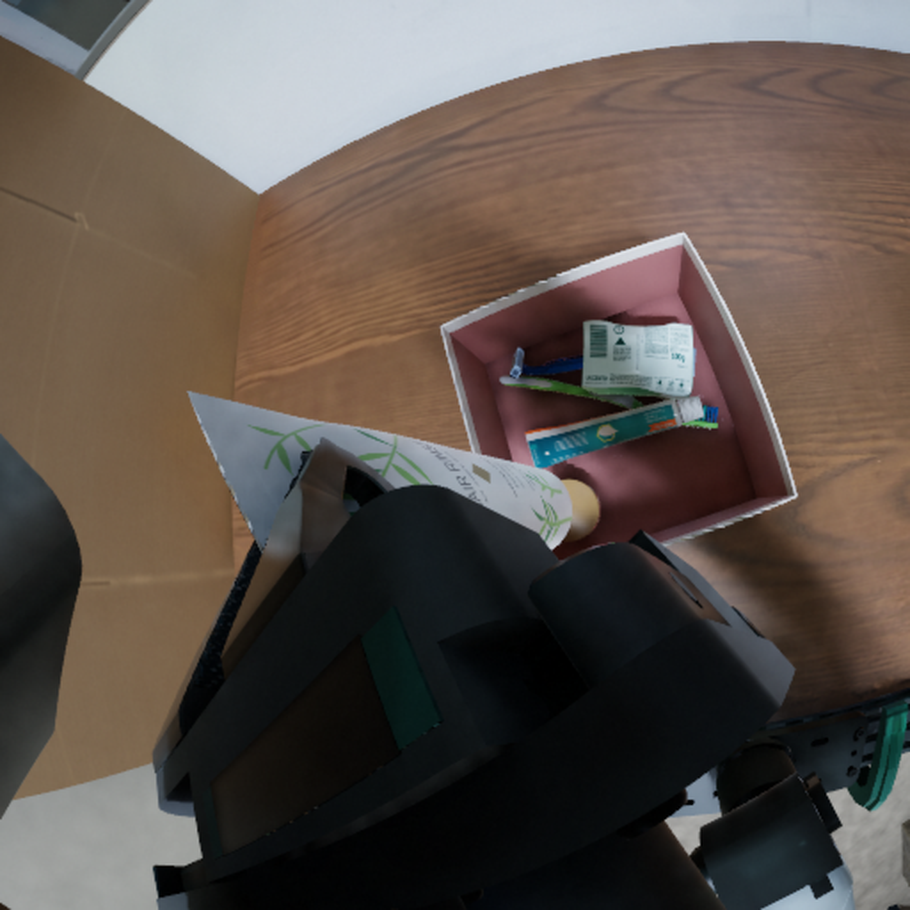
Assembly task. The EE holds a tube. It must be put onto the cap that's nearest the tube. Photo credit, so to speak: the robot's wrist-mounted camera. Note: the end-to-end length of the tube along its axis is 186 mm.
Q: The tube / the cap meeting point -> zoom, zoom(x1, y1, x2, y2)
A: zoom(340, 350, 680, 690)
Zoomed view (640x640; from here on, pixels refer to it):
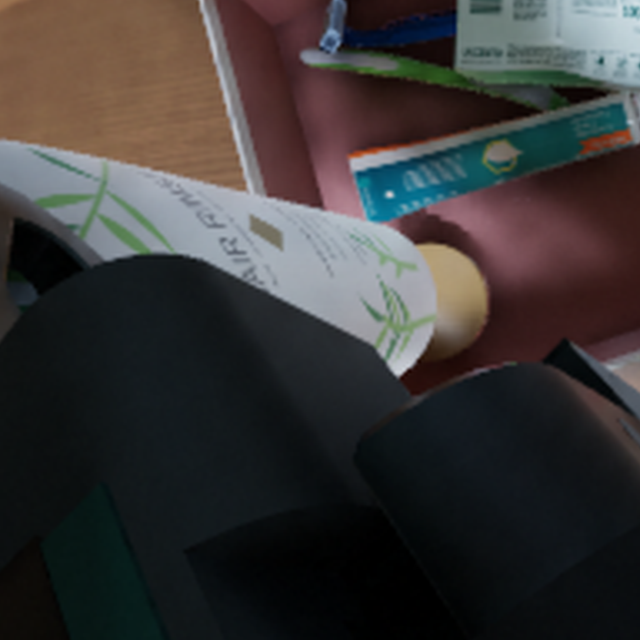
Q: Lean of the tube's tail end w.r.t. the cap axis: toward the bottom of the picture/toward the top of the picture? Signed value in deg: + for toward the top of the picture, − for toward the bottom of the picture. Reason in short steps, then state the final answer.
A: Leading end at [358, 304]
50 mm back along its center line: [294, 302]
If it were straight, that would be at [309, 304]
The difference has a component of 1.5 px toward the top of the picture
At about 4.15 px/mm, that's 1.5 / 4.15 = 0.4 mm
Its tail end leans asin(0.4 / 50) = 0° that way
So: 0
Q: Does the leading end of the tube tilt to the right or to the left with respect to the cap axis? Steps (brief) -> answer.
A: Leading end at [358, 304]
50 mm back along its center line: [294, 302]
If it were straight, that would be at [309, 304]
The difference has a component of 14.8 px to the left
At about 3.94 px/mm, that's 14.8 / 3.94 = 3.8 mm
Its tail end leans asin(3.8 / 50) = 4° that way, so its leading end points to the right
So: Right
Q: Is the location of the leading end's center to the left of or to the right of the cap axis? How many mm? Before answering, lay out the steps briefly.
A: Leading end at [358, 304], cap at [428, 301]
Gap along the axis ≈ 94.8 mm
Pushed straight on, it lands at [414, 304]
Its miss has a component of 14.4 px to the left
Scale that way ≈ 2.42 px/mm
Offset = 14.4 / 2.42 = 6.0 mm
So: Left, 6.0 mm
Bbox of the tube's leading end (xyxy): [284, 222, 438, 386]
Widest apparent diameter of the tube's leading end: 164 px
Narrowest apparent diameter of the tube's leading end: 153 px
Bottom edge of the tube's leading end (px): [358, 386]
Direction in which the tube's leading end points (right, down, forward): [0.47, 0.12, 0.88]
